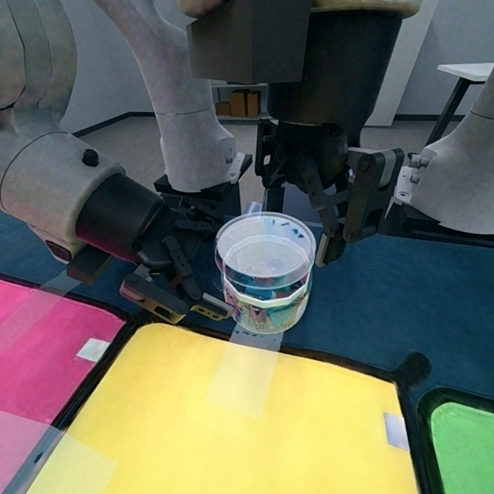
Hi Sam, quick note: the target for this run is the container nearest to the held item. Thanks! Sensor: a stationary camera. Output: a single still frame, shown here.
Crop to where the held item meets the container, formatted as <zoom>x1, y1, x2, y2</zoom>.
<zoom>190, 180, 380, 370</zoom>
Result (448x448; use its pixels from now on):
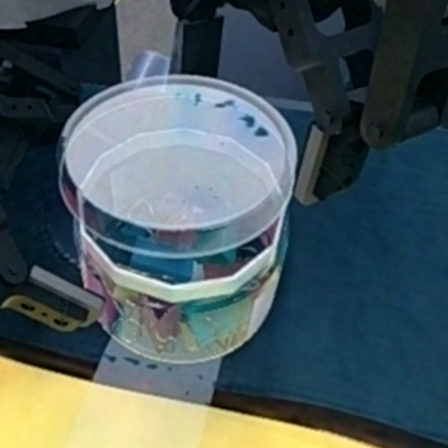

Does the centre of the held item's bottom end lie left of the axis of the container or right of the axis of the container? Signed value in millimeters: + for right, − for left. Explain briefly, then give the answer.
Lower end at (174, 163), container at (180, 196)
Gap along the axis ≈ 14.9 mm
Pushed straight on, it lands at (174, 185)
Its miss has a component of 6.4 px left
Scale that way ≈ 2.17 px/mm
Offset = 6.4 / 2.17 = 2.9 mm
So: -2.9

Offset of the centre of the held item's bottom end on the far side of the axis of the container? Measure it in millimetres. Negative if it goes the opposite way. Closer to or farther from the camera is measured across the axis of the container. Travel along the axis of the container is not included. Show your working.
Lower end at (174, 163), container at (180, 196)
Gap along the axis ≈ 14.9 mm
Pushed straight on, it lands at (174, 185)
Its miss has a component of 10.9 px away from the camera
Scale that way ≈ 1.62 px/mm
Offset = 10.9 / 1.62 = 6.7 mm
So: 6.7

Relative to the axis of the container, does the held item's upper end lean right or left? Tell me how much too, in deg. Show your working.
Lower end at (174, 163)
10 mm back along its center line: (174, 146)
If it were straight, that would be at (174, 146)
The difference has a component of 0.1 px left
At about 2.31 px/mm, that's 0.1 / 2.31 = 0.0 mm
Its upper end leans asin(0.0 / 10) = 0° that way
So: 0 degrees

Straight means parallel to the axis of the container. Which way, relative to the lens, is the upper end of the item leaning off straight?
Away from the lens

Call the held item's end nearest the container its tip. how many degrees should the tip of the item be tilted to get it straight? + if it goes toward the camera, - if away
-2°
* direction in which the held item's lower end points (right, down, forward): [0.05, 0.74, 0.67]
